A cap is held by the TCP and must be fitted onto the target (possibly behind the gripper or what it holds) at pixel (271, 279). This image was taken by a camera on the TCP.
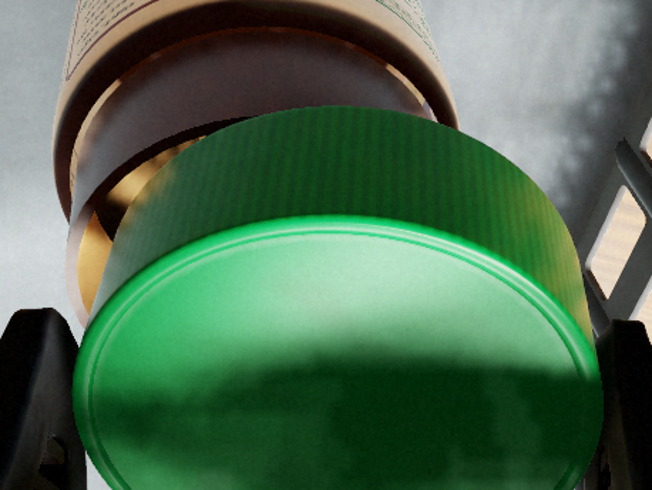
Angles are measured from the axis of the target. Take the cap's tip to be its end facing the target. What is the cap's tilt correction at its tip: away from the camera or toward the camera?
The tip needs 5° toward the camera.
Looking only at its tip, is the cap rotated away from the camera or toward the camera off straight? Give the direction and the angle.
Away from the camera, 5°
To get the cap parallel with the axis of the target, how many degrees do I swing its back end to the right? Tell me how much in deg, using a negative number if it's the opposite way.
8
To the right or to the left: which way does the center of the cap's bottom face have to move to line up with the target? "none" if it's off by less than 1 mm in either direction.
Left
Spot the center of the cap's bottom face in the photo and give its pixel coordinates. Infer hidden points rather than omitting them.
(345, 311)
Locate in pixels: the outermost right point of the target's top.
(468, 256)
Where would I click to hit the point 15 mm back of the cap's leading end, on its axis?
(341, 385)
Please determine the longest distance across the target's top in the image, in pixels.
404
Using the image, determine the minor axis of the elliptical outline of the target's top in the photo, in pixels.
289
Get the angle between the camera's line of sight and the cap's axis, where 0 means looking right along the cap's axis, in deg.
41
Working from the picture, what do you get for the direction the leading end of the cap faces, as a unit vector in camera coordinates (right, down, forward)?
[0.01, -0.62, 0.78]
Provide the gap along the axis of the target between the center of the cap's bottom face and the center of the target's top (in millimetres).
7.9
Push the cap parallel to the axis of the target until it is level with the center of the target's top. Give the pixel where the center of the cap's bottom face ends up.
(340, 273)
